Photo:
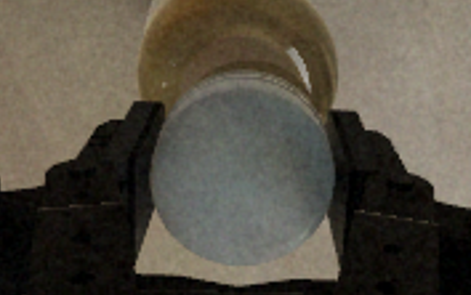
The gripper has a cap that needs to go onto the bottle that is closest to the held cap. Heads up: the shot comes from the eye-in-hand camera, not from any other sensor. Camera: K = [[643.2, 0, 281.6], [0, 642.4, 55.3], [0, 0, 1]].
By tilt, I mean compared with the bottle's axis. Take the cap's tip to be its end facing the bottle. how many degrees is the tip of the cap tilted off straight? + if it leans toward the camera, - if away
-7°

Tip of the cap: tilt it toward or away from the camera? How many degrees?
Toward, 7°

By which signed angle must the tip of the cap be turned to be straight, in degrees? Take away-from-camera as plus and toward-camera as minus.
-7°

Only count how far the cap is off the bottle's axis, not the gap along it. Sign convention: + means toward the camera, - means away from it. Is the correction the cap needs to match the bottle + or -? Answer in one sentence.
The correction is +.

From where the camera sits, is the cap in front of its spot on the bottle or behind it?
behind

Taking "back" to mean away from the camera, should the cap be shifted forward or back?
forward

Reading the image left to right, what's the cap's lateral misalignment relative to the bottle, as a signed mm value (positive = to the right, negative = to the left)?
-2.0 mm

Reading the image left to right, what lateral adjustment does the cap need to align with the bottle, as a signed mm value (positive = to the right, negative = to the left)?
+2.0 mm

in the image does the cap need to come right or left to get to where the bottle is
right

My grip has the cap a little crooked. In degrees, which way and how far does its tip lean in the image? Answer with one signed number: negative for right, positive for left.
-3°
